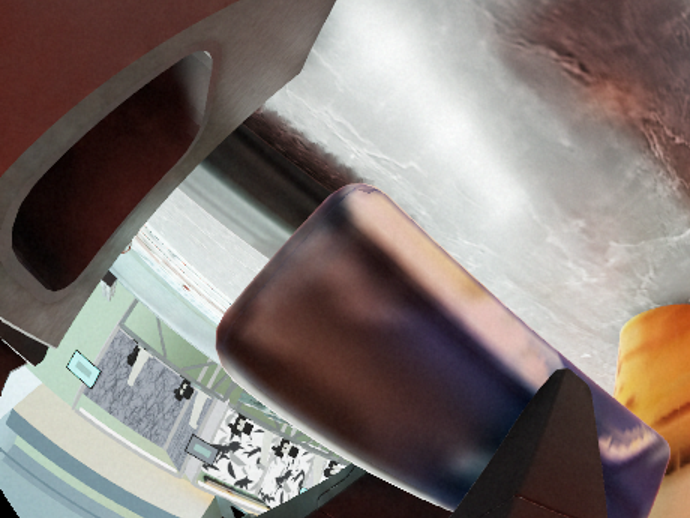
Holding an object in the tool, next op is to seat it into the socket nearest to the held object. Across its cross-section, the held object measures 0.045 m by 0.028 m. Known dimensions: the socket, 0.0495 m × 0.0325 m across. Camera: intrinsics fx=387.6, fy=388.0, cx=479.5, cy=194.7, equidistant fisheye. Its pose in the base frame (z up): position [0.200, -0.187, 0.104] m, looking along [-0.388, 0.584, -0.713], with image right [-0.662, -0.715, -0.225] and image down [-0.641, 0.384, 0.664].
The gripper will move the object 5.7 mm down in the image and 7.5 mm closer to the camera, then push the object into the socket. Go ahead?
Not yet. Tilt the object's tail end 8.7 degrees up in the image, pivoting on its leading end. Twist it 12.5 degrees clockwise, as seen from its tail end. Then make that move, and slide it straight in.

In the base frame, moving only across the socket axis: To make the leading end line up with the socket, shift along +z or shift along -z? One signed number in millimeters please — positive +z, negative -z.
8.0

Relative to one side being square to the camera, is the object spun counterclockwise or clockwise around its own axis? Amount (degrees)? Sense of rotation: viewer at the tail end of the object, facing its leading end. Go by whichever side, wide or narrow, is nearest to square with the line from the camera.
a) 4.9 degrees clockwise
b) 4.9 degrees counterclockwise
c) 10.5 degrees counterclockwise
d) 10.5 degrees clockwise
d

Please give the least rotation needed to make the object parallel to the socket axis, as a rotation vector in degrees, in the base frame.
[1, -8, 3]

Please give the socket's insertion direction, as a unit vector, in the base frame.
[0.99, 0.14, 0.00]

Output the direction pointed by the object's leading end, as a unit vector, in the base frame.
[0.99, 0.08, -0.14]

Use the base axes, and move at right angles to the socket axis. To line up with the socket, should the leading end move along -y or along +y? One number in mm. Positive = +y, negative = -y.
-4.9

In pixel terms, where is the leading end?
(274, 255)

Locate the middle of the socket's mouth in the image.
(122, 170)

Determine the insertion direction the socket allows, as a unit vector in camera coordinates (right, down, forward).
[-0.76, -0.58, -0.30]

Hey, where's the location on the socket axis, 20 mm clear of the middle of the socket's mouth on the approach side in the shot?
(200, 239)

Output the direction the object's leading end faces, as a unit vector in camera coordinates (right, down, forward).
[-0.68, -0.69, -0.24]

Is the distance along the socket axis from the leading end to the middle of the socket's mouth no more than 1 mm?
No

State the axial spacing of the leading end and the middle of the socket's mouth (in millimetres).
32.2 mm

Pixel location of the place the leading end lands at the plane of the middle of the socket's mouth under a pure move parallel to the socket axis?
(152, 156)

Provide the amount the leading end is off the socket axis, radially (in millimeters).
9.4 mm
